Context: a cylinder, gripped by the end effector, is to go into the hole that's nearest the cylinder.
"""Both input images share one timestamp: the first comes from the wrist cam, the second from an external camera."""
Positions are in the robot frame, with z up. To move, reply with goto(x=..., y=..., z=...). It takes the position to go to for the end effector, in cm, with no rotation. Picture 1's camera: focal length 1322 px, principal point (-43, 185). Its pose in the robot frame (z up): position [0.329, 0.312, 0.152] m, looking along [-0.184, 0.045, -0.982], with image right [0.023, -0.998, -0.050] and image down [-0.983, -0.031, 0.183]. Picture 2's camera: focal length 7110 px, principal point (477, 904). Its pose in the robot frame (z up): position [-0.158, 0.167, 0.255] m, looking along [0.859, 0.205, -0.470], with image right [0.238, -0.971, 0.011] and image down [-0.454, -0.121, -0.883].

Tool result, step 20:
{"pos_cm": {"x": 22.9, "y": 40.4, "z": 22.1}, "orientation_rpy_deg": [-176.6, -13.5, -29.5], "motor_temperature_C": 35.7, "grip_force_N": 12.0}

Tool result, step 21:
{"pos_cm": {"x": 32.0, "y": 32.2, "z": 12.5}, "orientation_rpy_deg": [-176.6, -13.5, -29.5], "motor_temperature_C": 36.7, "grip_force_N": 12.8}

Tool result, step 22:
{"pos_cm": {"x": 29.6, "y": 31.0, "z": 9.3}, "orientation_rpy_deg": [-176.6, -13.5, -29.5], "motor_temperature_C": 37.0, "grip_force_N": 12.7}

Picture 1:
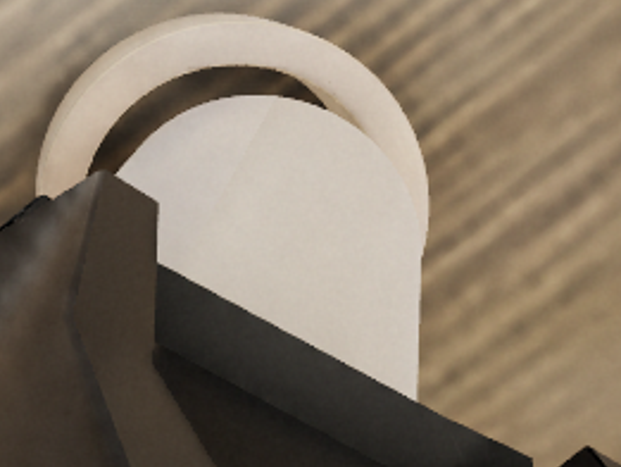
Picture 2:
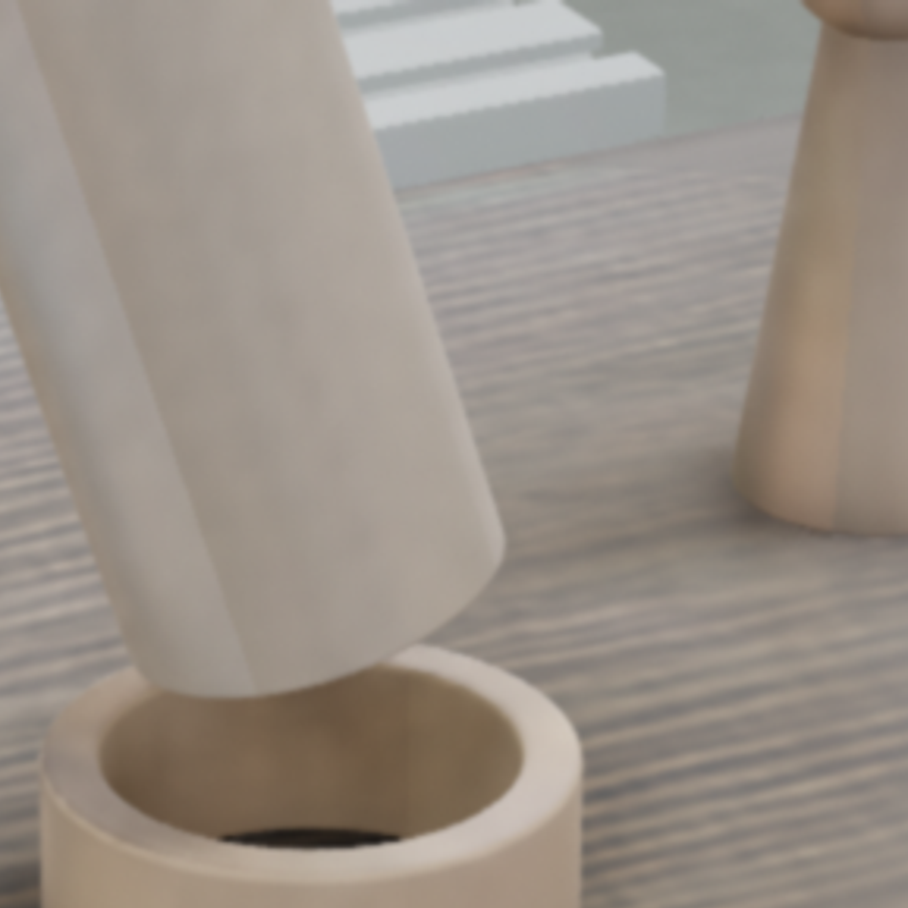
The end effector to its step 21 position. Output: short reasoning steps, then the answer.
Now at {"x": 29.6, "y": 31.0, "z": 9.3}
Move by {"x": 2.4, "y": 1.2, "z": 3.2}
x: 29.6 + 2.4 = 32.0
y: 31.0 + 1.2 = 32.2
z: 9.3 + 3.2 = 12.5
=> goto(x=32.0, y=32.2, z=12.5)
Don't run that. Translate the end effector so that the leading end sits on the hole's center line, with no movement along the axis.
goto(x=29.6, y=31.1, z=9.3)
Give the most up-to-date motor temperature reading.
37.0 C
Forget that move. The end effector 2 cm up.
goto(x=29.6, y=31.0, z=11.3)
